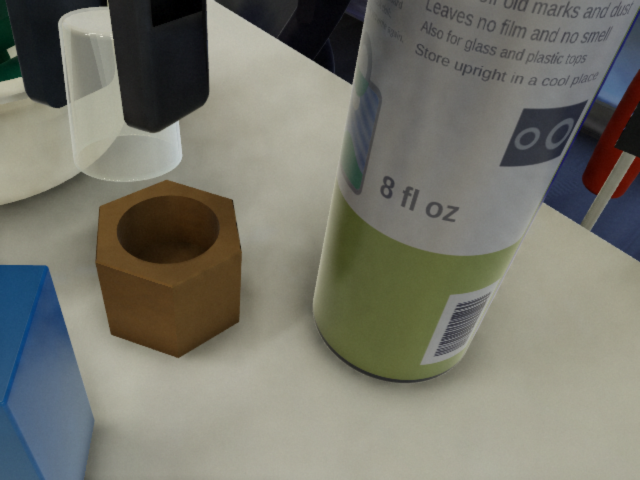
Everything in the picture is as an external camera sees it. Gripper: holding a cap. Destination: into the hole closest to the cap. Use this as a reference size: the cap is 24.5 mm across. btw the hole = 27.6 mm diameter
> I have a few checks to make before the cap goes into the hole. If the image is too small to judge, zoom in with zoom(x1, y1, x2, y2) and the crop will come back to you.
zoom(0, 0, 310, 310)
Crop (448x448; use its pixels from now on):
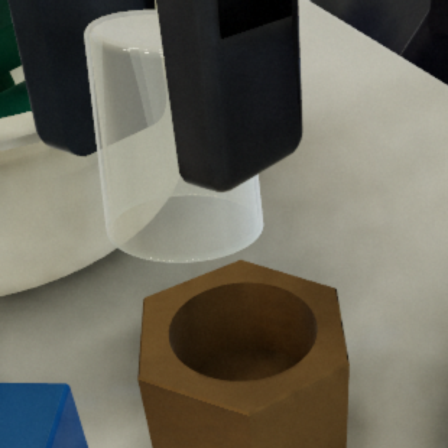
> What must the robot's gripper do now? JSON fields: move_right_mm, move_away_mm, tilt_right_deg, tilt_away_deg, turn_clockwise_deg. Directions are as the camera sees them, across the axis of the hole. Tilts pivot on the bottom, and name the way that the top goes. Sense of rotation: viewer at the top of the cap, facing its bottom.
{"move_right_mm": 7.9, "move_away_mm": 3.1, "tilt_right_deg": -1, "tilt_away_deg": -9, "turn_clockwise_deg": 0}
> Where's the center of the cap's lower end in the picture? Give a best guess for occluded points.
[186, 226]
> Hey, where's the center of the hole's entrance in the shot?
[244, 328]
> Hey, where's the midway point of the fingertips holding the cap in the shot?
[177, 145]
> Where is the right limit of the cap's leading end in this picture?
[263, 222]
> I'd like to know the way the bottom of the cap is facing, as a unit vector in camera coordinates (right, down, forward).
[-0.09, 0.82, 0.57]
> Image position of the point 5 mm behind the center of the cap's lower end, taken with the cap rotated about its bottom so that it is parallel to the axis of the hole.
[183, 200]
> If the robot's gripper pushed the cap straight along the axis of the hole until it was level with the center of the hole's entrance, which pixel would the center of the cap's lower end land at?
[202, 344]
